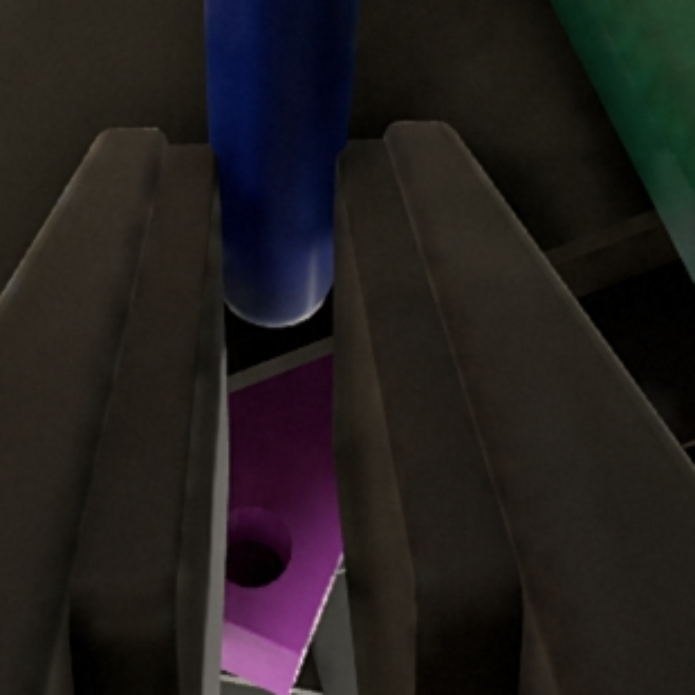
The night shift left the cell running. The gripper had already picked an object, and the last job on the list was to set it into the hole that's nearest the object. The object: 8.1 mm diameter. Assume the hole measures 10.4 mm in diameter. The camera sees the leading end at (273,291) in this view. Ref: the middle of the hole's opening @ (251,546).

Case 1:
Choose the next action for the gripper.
Swing the object's tail end 9.7° down in the image, pivoting on its leading end. Shift the object 4 mm up in the image. Then slide it straight in.
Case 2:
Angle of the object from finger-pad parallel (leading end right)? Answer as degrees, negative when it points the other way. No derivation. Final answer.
-1.5
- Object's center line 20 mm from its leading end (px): (279,83)
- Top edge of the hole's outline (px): (252,505)
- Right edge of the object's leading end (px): (328,292)
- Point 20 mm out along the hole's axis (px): (256,501)
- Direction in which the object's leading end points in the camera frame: [-0.02, 0.66, 0.75]
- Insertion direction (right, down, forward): [-0.04, 0.52, 0.85]
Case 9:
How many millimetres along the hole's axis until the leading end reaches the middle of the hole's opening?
Hard to tell from nearly end-on: roughly 72 to 89 mm. A look from the side would settle it.
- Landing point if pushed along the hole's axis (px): (247,579)
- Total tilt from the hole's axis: 9.7°
